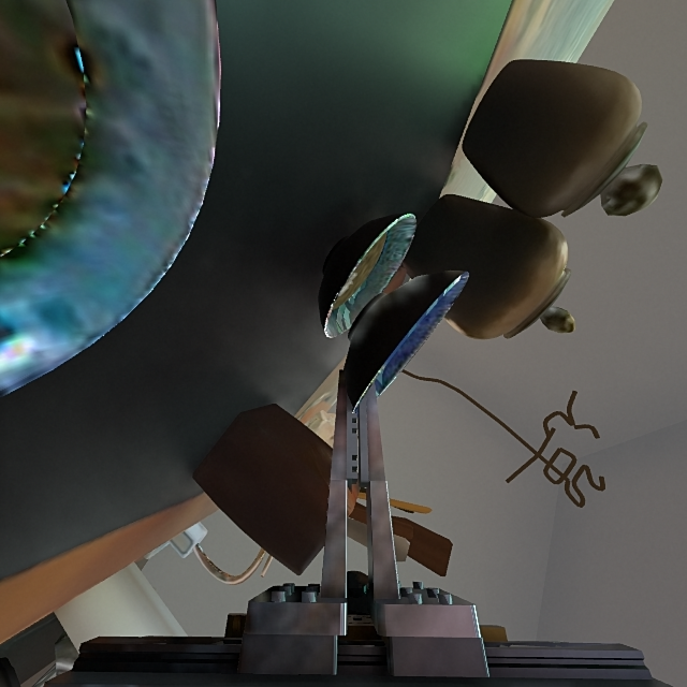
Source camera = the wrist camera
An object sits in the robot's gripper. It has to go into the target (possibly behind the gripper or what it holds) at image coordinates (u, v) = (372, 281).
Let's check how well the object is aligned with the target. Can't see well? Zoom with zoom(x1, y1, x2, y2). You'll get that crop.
zoom(150, 150, 470, 470)
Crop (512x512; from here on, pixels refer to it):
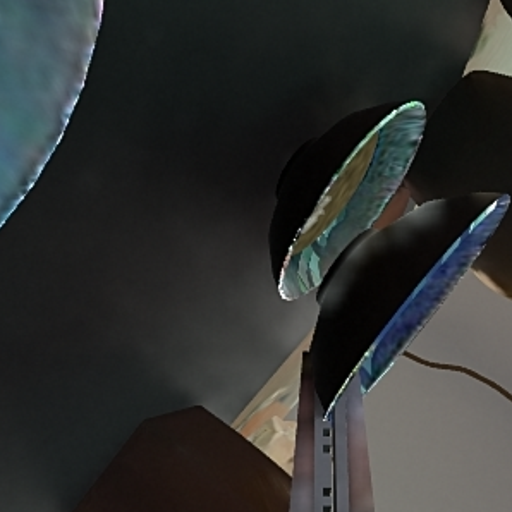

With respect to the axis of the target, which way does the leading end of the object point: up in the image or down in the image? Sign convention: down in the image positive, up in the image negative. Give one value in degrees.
0.1

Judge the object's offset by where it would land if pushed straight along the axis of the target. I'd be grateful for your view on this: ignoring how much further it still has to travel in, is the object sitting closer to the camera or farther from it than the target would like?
closer

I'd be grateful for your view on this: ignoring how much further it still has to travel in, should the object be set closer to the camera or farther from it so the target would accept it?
farther

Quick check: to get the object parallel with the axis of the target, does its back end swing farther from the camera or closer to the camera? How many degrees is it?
Farther, 4.1 deg

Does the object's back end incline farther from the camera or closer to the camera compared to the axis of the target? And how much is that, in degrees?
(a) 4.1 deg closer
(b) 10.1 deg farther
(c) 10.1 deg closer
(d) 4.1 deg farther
a
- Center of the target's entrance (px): (354, 210)
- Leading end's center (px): (346, 266)
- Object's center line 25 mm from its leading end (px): (410, 315)
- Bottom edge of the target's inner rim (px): (292, 296)
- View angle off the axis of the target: 75.7 deg
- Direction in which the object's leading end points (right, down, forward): [-0.75, -0.61, 0.27]
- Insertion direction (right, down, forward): [-0.77, -0.61, 0.20]
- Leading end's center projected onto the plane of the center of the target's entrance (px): (306, 236)
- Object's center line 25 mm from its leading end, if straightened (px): (411, 315)
